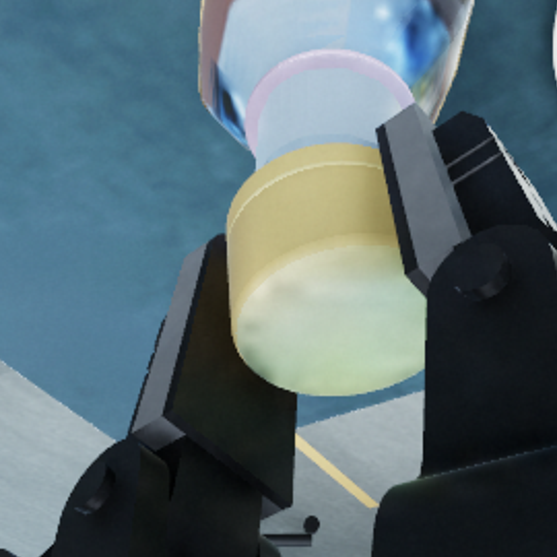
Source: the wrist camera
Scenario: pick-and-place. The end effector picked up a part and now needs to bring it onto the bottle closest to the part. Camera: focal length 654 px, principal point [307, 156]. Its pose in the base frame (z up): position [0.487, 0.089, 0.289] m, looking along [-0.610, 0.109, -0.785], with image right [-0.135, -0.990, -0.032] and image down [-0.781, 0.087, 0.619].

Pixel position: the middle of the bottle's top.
[332, 195]
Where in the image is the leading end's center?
[328, 224]
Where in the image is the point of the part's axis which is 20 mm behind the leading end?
[347, 325]
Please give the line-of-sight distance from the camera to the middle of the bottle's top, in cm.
11.3 cm
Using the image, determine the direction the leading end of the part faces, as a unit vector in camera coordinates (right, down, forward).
[-0.10, -0.59, 0.80]
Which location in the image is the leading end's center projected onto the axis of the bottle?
[331, 236]
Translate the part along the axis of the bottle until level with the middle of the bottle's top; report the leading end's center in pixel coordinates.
[328, 184]
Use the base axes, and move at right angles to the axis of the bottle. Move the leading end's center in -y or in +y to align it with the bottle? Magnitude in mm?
0 mm
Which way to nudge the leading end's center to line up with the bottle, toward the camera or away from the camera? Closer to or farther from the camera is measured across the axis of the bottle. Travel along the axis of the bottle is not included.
away
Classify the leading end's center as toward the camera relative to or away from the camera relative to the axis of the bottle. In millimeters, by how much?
toward, 3 mm
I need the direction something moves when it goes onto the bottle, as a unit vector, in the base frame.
[0.00, 0.00, -1.00]
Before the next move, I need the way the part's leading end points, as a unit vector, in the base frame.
[-0.02, 0.14, -0.99]
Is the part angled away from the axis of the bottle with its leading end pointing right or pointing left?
left
